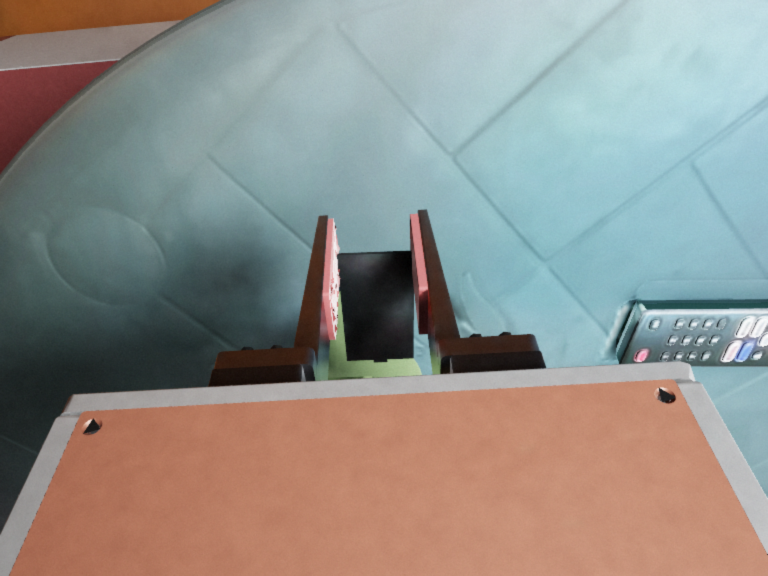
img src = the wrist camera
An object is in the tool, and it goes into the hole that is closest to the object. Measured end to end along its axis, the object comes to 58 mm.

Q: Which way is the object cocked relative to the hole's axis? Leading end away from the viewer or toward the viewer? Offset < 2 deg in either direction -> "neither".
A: Away

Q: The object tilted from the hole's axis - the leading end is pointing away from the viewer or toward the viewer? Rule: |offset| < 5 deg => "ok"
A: ok

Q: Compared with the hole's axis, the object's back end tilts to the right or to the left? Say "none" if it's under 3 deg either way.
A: none

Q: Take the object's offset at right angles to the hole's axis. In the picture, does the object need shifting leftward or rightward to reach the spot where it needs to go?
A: It needs shifting leftward.

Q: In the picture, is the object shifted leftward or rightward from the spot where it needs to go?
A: It's shifted rightward.

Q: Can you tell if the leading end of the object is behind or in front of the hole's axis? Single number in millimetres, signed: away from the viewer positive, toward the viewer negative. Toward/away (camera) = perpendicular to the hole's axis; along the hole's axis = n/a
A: -21

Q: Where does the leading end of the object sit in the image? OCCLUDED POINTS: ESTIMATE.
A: (380, 361)

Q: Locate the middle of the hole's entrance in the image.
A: (348, 380)

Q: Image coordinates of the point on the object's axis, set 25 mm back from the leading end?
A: (378, 317)

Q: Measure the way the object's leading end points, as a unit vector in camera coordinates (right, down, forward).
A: [0.03, 0.79, 0.61]

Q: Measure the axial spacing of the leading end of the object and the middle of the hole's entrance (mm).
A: 30

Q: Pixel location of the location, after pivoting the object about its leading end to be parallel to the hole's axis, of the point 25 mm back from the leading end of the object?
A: (378, 314)

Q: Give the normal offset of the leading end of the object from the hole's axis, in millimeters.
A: 26
